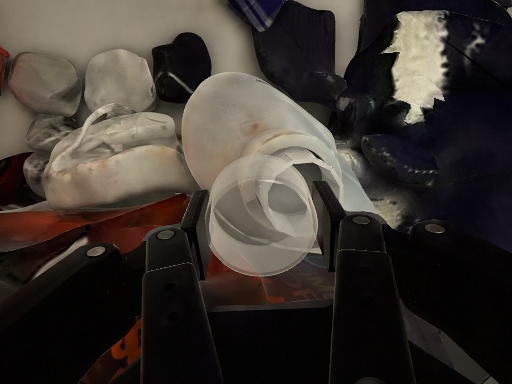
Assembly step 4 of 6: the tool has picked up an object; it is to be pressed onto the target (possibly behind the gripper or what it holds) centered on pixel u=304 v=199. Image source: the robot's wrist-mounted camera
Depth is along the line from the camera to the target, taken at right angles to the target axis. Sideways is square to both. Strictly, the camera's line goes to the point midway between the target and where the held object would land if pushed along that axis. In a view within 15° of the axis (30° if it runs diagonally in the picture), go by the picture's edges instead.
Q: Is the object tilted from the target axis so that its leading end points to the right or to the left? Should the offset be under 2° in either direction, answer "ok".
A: right
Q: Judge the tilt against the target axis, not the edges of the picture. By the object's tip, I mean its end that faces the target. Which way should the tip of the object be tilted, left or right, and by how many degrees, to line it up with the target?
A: Left, 7 degrees
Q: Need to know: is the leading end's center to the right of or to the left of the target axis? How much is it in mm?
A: 18.8 mm left
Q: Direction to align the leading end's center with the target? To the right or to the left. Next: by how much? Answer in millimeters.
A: 18.8 mm right
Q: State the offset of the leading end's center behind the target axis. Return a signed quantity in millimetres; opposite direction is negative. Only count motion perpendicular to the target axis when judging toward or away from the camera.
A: -11.6
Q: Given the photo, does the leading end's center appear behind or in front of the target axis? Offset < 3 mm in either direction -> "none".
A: in front
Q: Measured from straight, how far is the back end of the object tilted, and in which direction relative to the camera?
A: 2°, away from the camera
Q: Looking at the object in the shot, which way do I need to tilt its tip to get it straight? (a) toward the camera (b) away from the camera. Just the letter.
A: b
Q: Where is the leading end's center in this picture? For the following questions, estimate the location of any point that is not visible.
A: (259, 203)
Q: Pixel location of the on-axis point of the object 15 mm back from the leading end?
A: (261, 217)
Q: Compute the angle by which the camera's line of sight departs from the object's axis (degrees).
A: 24
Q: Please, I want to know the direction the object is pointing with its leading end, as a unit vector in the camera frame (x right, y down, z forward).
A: [-0.02, -0.37, 0.93]
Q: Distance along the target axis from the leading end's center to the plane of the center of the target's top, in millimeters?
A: 5.4 mm
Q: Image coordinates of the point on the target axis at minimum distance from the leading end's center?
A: (307, 202)
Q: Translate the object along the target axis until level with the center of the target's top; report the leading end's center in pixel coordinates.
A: (258, 199)
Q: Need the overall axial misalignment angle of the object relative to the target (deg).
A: 7
